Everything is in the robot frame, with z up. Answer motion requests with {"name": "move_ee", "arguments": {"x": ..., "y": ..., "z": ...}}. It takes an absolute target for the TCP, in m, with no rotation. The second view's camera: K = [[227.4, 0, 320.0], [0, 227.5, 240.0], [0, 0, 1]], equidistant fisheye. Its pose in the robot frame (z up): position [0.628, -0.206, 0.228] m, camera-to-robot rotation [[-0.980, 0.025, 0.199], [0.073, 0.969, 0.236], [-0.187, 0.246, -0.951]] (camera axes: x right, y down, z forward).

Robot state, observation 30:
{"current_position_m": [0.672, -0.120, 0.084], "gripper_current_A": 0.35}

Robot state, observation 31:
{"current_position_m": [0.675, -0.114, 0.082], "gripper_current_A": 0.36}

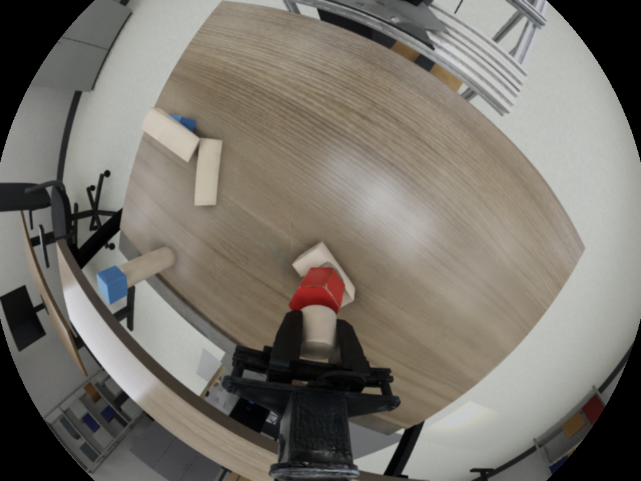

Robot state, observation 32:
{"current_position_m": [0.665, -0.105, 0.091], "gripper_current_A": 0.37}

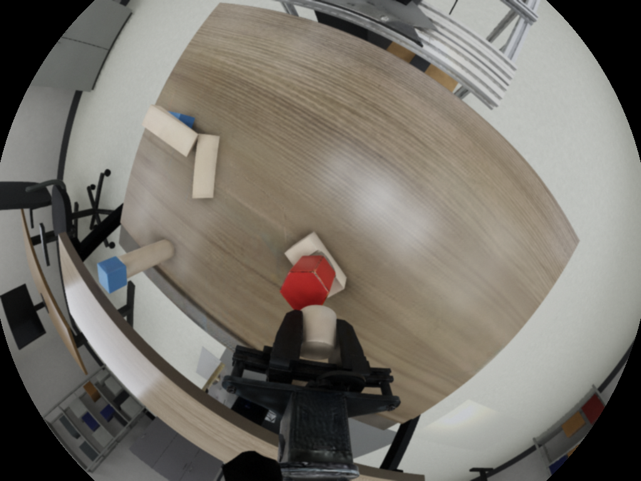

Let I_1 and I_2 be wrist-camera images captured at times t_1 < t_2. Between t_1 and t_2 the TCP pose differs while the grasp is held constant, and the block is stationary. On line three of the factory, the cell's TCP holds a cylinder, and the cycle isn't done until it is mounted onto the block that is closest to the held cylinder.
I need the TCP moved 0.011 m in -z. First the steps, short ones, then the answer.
Now at [0.665, -0.105, 0.091]
Move by [0.000, 0.000, -0.011]
x: 0.665 + 0.000 = 0.665
y: -0.105 + 0.000 = -0.105
z: 0.091 - 0.011 = 0.080
Answer: {"name": "move_ee", "arguments": {"x": 0.665, "y": -0.105, "z": 0.080}}
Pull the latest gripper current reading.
0.37 A
